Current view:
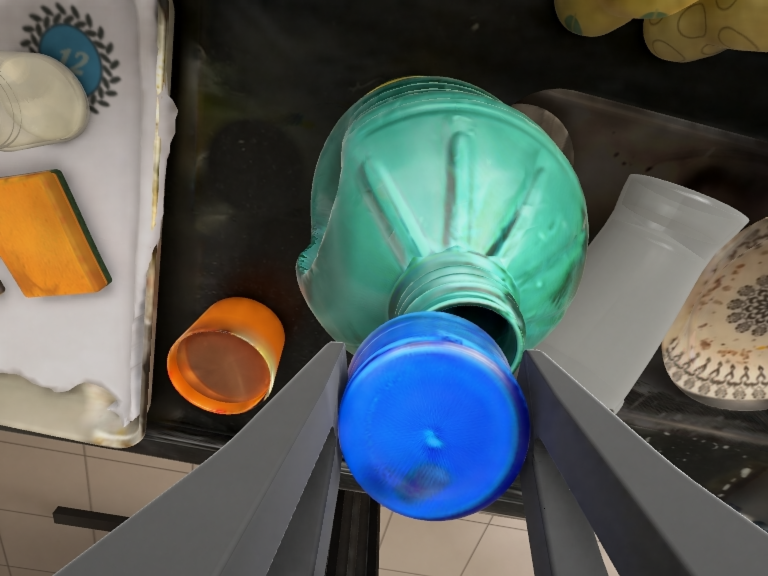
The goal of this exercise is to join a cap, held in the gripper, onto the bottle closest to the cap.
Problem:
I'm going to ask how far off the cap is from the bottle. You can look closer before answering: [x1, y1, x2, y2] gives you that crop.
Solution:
[210, 216, 570, 576]
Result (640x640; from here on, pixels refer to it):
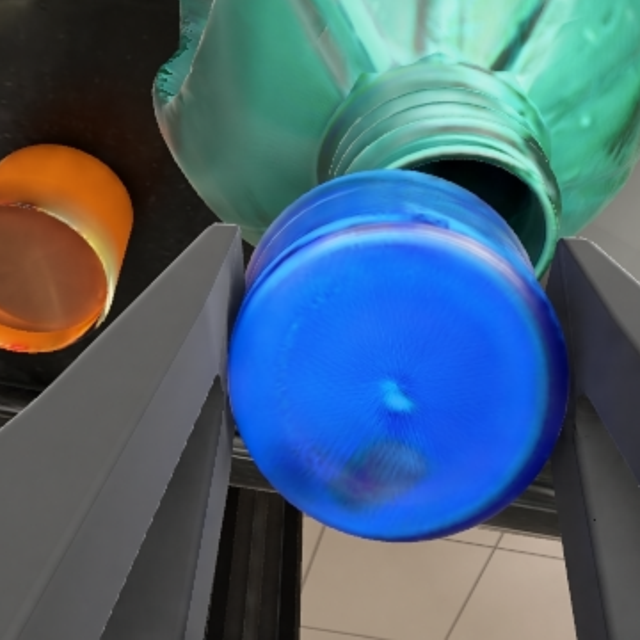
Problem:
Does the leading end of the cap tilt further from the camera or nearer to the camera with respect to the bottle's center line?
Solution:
further
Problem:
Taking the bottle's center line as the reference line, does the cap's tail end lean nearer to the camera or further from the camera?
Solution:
nearer
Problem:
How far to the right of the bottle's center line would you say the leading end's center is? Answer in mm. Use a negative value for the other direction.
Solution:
-9
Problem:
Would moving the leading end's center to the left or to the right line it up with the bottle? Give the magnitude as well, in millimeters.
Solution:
9 mm right
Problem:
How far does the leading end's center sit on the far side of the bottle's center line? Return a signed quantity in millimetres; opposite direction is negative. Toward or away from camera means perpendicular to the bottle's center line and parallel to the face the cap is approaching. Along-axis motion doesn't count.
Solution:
+2
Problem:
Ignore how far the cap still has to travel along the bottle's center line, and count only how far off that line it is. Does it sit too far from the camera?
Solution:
Yes.
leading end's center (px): [388, 312]
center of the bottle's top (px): [451, 244]
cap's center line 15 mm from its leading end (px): [394, 364]
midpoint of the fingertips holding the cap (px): [393, 271]
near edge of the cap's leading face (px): [359, 170]
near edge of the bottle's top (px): [436, 151]
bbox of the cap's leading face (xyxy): [243, 168, 536, 451]
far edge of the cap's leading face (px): [415, 449]
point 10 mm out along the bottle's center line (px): [465, 294]
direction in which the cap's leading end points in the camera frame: [0.06, -0.10, 0.99]
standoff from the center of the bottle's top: 9 mm
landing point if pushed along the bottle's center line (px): [382, 265]
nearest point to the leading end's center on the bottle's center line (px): [463, 289]
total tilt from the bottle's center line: 21°
